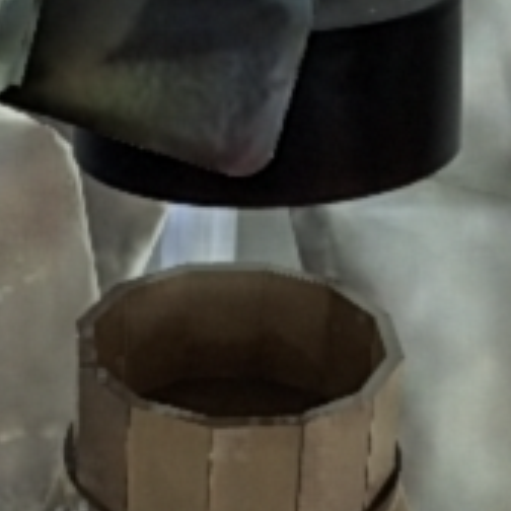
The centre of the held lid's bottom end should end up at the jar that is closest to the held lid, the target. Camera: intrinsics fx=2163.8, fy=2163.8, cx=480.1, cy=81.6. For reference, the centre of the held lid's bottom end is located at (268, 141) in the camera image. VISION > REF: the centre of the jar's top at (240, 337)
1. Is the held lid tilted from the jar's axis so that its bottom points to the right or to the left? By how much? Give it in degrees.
right, 5.2 degrees
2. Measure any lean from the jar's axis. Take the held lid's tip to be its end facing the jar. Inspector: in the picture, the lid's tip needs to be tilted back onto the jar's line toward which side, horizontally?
Left
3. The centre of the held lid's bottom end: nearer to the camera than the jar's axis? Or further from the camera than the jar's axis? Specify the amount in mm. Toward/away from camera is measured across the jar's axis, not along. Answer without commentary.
nearer, 1.0 mm
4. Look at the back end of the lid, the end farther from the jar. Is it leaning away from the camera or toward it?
Away
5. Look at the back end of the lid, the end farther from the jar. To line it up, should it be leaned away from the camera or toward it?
Toward it
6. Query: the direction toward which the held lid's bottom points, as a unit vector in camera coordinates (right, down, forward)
[0.00, 0.96, 0.29]
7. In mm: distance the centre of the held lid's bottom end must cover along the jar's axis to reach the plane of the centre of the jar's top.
26.5 mm
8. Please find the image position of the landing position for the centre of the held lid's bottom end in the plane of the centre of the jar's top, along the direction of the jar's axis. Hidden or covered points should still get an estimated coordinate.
(255, 342)
